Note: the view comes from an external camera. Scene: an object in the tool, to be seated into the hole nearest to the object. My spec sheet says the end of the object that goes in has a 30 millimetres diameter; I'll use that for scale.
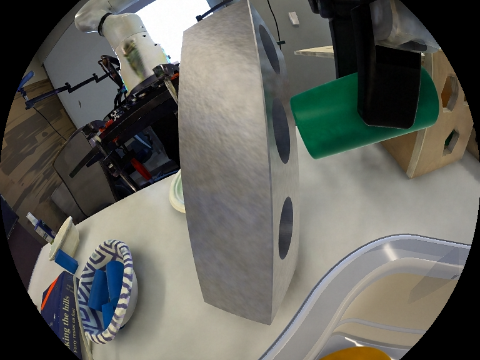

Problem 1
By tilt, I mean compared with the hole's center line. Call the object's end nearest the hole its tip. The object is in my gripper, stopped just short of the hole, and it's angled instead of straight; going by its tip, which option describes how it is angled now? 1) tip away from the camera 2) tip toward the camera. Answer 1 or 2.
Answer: 1
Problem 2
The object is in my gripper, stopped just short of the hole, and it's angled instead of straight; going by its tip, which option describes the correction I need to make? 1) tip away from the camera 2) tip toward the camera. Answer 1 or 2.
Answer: 2
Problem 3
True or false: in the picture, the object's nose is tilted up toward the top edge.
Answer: False
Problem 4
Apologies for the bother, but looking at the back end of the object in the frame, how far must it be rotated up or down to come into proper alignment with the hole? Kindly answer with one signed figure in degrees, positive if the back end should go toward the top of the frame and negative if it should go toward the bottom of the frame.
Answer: -14°
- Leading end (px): (303, 128)
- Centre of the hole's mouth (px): (282, 130)
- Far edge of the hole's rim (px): (288, 129)
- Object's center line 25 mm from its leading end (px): (355, 110)
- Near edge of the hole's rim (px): (273, 131)
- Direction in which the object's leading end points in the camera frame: [-0.78, 0.24, 0.59]
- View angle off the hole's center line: 77°
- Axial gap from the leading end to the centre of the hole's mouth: 10.3 mm
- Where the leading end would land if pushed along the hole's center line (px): (281, 130)
